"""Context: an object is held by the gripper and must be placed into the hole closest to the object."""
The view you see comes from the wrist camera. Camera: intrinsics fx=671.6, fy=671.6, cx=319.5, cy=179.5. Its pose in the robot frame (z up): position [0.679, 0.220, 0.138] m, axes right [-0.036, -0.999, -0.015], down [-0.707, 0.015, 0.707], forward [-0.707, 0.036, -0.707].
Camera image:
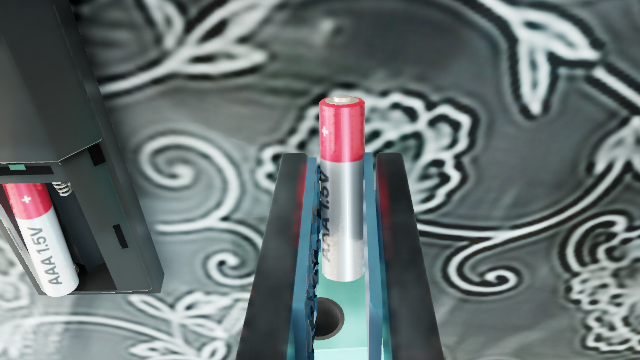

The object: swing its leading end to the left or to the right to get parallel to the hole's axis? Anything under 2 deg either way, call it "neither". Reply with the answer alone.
neither
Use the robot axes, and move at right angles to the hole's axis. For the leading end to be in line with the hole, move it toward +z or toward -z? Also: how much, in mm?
0.5 mm -z
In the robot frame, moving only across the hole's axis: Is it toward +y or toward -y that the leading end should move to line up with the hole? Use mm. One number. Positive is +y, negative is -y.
6.6
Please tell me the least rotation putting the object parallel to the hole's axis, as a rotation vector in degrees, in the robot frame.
[0, -25, 0]
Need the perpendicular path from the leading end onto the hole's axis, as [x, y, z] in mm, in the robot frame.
[0.0, 6.6, -0.5]
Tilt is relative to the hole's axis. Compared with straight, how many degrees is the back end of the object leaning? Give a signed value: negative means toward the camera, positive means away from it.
+25°
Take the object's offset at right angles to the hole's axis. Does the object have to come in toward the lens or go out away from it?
out
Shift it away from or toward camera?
Away
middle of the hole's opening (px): (319, 318)
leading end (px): (343, 273)
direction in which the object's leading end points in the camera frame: [0.02, 0.94, 0.34]
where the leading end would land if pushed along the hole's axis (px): (344, 319)
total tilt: 25 deg
